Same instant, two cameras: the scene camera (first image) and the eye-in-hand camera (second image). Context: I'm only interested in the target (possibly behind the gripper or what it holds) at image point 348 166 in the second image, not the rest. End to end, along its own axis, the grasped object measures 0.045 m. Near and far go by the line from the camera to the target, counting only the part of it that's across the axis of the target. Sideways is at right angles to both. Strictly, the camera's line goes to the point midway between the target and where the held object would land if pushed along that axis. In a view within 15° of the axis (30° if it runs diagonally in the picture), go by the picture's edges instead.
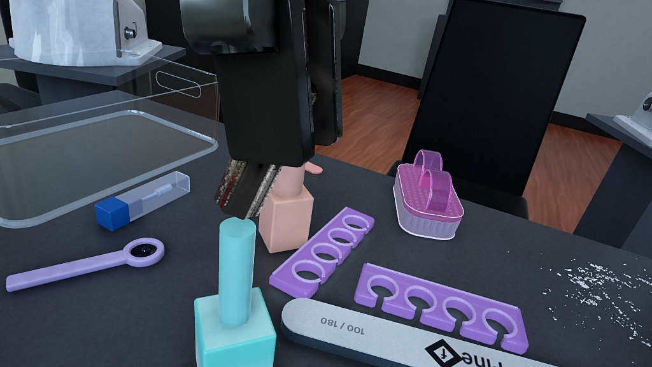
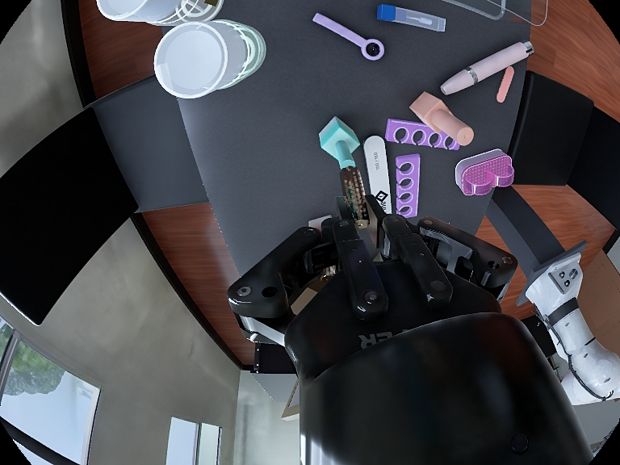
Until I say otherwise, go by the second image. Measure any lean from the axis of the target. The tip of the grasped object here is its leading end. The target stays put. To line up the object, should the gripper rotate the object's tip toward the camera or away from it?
Rotate the tip 18.7° away from the camera.
